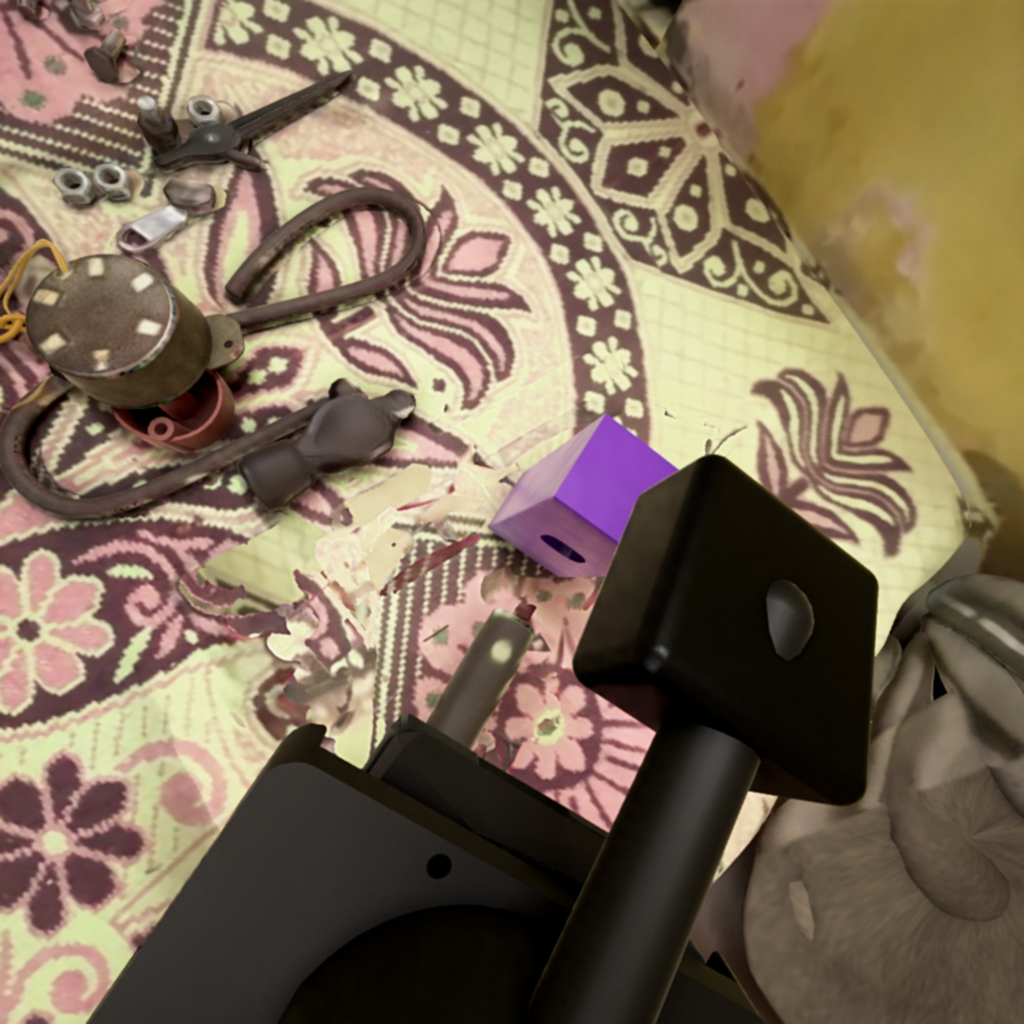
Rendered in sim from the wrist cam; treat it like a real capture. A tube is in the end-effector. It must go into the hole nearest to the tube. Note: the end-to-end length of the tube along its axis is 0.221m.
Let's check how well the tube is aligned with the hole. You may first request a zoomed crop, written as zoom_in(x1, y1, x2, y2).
zoom_in(390, 440, 720, 770)
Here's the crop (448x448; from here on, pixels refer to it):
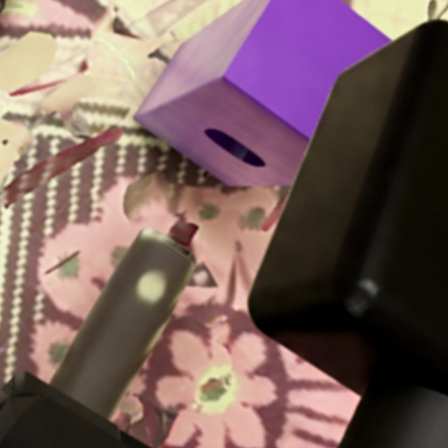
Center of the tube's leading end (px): (171, 242)
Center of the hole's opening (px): (234, 148)
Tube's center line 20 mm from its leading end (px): (135, 304)
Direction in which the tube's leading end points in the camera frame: [0.50, -0.80, 0.33]
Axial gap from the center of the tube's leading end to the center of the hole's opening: 33 mm
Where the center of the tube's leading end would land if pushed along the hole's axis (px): (229, 146)

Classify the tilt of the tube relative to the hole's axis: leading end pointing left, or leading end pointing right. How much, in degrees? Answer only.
1.4 deg left

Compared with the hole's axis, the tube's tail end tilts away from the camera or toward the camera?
Toward

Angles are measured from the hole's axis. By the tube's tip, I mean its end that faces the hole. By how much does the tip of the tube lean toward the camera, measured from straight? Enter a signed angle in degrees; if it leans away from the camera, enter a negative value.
-4.2°
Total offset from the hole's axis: 3 mm
